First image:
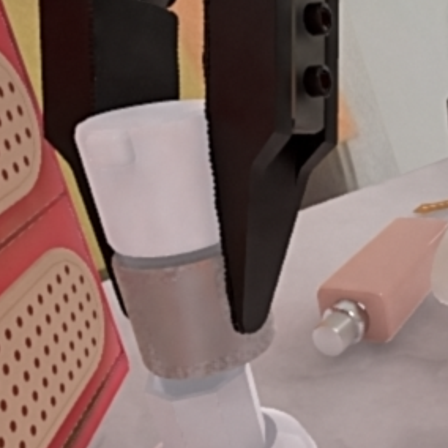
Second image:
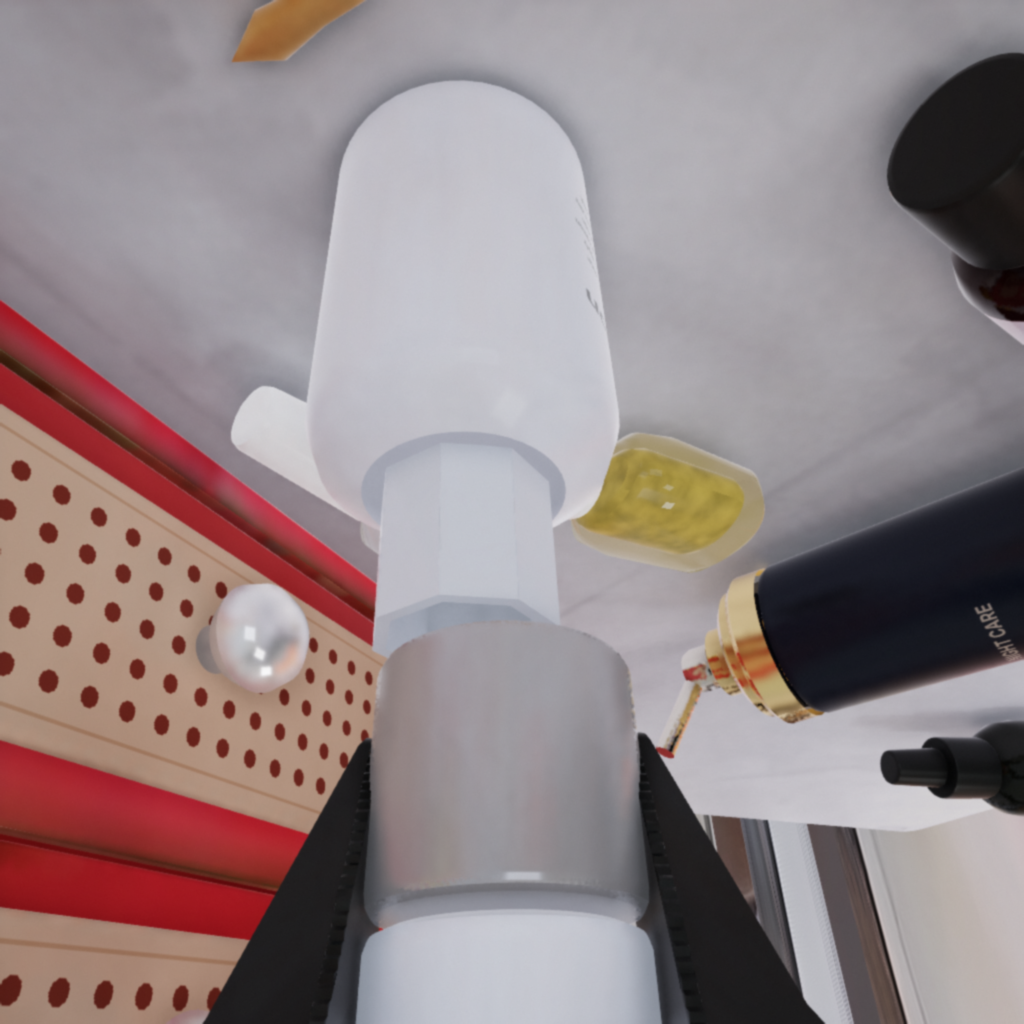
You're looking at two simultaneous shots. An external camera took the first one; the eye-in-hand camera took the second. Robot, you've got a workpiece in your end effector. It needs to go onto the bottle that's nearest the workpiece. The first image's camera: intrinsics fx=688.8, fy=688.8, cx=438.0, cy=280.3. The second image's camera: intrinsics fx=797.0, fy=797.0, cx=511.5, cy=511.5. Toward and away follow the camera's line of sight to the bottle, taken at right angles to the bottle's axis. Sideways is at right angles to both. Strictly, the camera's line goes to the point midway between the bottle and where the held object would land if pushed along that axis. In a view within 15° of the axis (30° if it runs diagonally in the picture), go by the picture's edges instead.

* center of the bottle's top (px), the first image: (196, 370)
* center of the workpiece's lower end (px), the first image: (212, 346)
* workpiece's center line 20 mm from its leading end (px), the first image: (186, 250)
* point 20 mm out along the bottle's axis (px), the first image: (169, 279)
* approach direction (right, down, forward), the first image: [0.09, 0.89, 0.45]
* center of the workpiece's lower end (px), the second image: (504, 676)
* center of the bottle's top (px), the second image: (464, 639)
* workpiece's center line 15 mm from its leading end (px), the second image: (506, 832)
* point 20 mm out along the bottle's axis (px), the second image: (465, 840)
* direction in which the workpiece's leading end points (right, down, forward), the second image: [-0.02, -0.80, 0.60]
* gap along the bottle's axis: 4.9 mm
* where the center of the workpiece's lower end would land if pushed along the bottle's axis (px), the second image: (502, 631)
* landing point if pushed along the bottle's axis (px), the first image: (218, 368)
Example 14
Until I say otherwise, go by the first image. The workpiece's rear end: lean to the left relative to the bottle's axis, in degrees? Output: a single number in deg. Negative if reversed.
-1
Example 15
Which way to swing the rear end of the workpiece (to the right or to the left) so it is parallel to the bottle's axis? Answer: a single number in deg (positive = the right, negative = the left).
-1
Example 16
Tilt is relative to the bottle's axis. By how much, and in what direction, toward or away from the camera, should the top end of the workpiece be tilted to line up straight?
2° toward the camera
